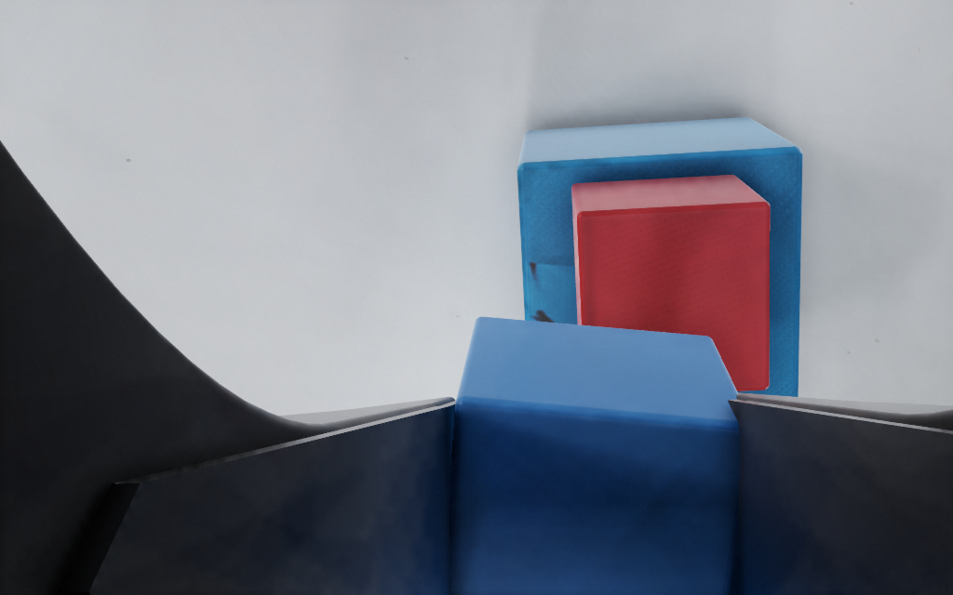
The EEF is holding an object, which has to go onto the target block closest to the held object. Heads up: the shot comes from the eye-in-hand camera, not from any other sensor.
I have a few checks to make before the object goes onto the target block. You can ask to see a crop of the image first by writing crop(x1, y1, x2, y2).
crop(383, 25, 953, 595)
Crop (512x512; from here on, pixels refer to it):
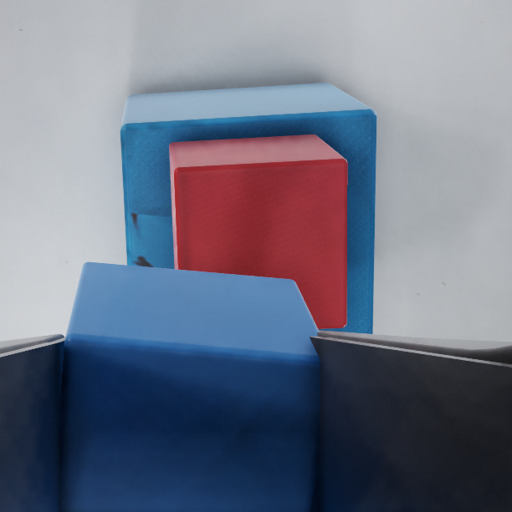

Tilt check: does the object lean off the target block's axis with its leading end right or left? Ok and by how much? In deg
0 deg

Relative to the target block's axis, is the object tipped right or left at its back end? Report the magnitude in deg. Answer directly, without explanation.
0 deg

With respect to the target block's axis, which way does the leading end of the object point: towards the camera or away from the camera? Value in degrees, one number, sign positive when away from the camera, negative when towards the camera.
0

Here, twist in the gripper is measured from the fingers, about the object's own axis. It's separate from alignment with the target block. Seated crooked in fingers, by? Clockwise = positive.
+6°

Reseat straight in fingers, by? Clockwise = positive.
-6°

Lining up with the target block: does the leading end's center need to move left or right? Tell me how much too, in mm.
16.5 mm right

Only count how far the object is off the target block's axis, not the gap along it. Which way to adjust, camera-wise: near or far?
Near.

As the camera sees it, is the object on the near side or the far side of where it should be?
the far side

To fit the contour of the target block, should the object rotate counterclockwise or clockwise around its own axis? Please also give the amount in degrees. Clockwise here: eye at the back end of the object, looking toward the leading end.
8 deg counterclockwise

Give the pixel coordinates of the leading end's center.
(178, 366)

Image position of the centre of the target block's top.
(262, 250)

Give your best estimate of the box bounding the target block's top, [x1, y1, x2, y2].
[173, 158, 349, 336]

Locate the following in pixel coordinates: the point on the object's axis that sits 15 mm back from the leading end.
(181, 413)

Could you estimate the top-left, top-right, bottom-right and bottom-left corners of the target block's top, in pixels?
(173, 167), (349, 158), (348, 330), (180, 336)

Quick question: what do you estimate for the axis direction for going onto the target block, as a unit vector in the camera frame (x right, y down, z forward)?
[0.07, -0.27, 0.96]

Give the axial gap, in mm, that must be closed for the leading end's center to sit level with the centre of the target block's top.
30.2 mm

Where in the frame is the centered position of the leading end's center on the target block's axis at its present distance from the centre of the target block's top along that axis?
(287, 309)

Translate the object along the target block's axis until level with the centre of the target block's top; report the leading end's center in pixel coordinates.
(173, 297)

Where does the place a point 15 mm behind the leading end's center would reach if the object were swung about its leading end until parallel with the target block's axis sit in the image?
(181, 412)
